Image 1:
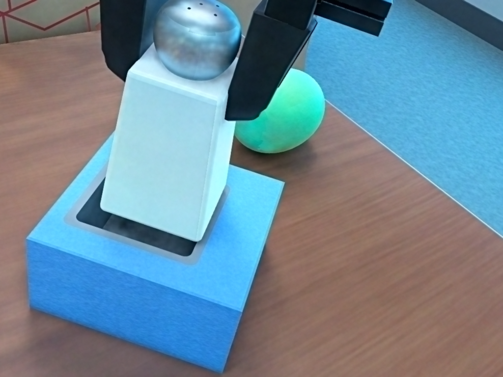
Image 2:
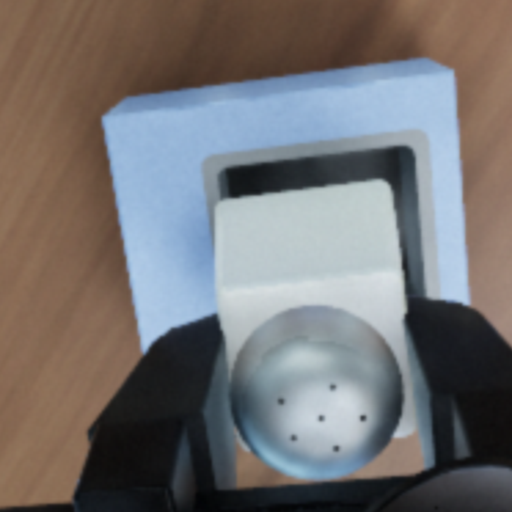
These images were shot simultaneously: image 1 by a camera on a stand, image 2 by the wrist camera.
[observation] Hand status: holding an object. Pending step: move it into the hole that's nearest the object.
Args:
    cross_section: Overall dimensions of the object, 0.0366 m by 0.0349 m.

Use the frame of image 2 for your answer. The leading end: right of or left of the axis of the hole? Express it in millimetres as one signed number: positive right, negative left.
-3.6
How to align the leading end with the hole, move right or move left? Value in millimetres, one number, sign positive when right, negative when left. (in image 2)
3.6
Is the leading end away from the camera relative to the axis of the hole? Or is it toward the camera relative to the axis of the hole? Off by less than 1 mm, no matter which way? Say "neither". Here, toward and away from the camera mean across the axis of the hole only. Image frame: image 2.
Away
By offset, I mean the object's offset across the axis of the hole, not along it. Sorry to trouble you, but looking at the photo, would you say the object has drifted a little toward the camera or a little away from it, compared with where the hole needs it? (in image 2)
away
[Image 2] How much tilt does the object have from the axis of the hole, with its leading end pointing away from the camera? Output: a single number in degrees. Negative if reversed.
1
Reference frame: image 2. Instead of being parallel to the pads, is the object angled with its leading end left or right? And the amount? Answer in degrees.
Left, 1°
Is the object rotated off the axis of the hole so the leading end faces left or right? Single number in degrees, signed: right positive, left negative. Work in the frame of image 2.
1
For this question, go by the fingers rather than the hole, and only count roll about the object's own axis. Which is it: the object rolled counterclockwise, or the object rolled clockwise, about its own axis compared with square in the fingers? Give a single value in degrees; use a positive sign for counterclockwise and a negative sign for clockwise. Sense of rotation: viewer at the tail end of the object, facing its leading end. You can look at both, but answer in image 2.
1
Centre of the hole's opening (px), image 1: [152, 202]
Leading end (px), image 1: [166, 196]
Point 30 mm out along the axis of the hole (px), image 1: [162, 135]
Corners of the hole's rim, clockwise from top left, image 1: [121, 155], [222, 188], [189, 258], [73, 219]
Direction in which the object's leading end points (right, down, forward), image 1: [-0.22, 0.73, 0.64]
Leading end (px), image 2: [310, 268]
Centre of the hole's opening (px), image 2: [324, 247]
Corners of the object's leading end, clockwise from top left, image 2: [214, 199], [389, 177], [404, 334], [237, 353]
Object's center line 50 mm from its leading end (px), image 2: [318, 354]
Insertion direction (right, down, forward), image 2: [0.04, -0.29, 0.96]
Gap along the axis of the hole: 1.3 mm
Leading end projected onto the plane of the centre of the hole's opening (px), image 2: [310, 266]
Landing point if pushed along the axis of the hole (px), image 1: [165, 199]
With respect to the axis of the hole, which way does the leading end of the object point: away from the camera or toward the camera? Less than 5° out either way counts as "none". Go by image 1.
none
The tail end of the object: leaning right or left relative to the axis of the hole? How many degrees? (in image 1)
Right, 1°
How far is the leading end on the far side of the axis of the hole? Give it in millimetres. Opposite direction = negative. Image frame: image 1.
2.9
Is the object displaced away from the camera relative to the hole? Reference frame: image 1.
Yes
